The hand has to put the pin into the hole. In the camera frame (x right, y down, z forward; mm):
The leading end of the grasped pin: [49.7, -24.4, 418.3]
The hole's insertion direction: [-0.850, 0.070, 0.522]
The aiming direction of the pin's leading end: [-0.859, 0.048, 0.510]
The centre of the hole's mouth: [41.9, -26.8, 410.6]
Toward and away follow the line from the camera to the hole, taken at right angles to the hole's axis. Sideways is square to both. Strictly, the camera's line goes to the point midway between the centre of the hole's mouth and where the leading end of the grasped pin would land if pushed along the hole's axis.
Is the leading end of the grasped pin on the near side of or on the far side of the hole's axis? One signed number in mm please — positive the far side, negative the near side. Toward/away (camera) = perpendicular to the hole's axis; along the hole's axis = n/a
10.3
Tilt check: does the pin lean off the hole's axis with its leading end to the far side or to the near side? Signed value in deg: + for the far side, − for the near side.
-1
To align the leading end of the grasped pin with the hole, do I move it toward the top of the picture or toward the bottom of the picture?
Up
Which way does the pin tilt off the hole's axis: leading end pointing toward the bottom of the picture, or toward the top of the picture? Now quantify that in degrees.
Up, 1 deg
